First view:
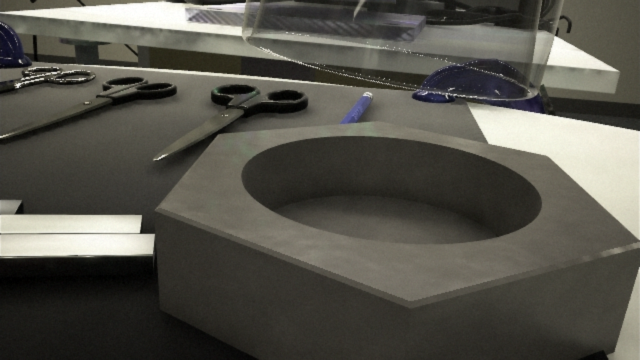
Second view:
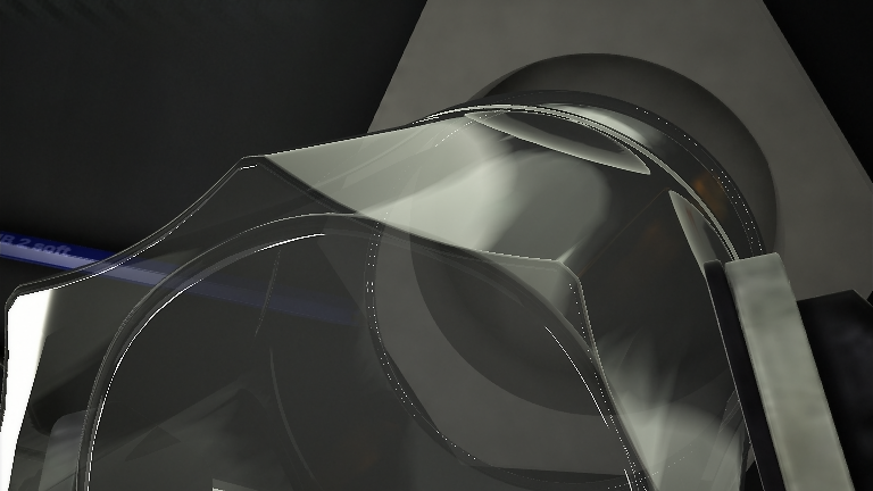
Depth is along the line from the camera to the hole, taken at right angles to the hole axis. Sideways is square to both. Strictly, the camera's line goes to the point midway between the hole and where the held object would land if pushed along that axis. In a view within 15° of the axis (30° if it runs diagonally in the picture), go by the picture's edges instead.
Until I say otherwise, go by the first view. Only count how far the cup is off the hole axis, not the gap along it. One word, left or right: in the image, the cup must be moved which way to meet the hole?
right
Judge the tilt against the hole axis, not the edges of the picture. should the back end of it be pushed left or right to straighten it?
left
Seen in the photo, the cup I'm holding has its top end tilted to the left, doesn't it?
No
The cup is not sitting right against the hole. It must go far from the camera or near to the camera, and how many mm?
Near to the camera, by 2.3 mm.
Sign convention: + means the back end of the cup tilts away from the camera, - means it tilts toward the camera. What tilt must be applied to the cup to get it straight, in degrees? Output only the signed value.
-2
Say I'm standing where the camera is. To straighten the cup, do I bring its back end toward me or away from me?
Toward
